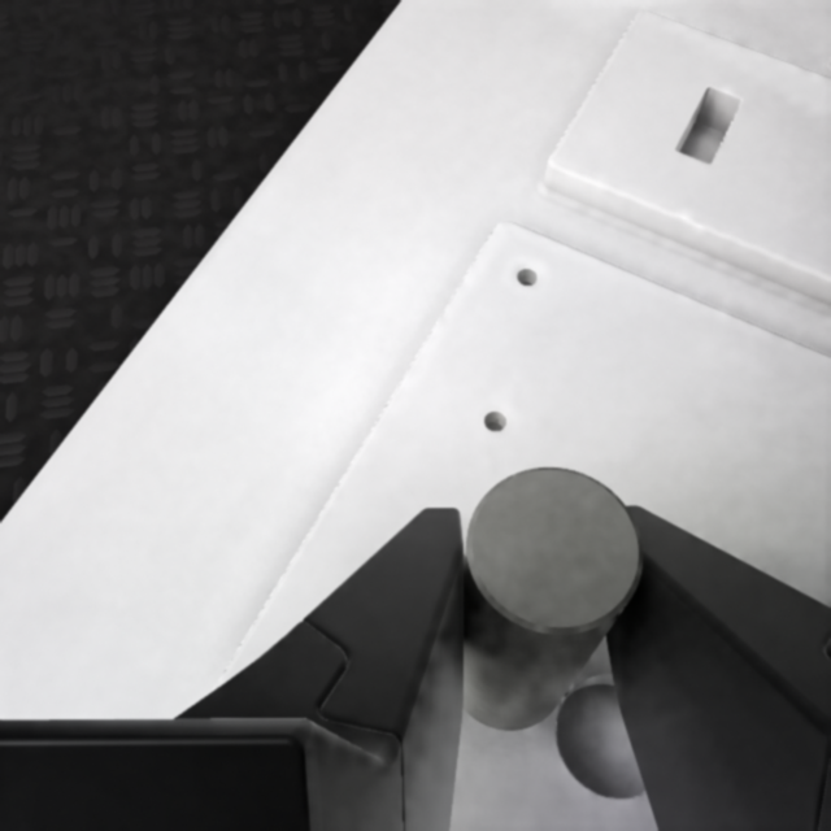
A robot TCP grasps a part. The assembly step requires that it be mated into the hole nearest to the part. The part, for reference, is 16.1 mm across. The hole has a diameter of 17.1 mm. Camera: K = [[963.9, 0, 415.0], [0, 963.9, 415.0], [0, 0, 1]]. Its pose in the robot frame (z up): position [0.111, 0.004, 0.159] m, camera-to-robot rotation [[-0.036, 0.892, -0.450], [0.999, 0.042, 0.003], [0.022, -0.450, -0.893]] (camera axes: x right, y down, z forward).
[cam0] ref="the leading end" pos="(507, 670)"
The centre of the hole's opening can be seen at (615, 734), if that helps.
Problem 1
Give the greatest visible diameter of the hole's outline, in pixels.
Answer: 128 px
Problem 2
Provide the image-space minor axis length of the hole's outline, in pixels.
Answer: 114 px
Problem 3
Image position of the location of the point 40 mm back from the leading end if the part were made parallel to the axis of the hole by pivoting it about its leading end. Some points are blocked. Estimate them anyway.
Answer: (549, 584)
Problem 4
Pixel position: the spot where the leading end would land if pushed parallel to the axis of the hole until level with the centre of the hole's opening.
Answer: (498, 687)
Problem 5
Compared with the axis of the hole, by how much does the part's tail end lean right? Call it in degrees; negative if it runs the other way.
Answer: -1
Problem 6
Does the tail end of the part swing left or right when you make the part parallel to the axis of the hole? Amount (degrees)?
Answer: right, 1 degree
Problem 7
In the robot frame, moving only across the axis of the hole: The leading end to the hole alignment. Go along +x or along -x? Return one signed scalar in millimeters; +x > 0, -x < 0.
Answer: 6
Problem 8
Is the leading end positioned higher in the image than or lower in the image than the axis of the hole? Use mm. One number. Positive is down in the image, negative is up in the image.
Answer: -7
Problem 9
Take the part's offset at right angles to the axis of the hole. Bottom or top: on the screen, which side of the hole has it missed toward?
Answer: top
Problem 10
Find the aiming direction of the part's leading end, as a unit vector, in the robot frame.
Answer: [0.01, 0.02, -1.00]
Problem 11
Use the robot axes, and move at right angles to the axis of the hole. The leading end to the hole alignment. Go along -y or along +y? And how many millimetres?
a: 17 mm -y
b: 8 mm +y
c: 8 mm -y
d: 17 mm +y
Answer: d
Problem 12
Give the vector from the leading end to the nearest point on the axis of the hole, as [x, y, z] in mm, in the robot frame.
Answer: [6.0, 17.1, 0.0]
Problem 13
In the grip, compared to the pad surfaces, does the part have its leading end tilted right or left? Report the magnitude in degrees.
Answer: left, 2 degrees
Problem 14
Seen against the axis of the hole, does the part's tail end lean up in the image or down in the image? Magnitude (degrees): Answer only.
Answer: up, 1 degree
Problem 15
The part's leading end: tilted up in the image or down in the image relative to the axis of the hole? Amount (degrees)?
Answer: down, 1 degree
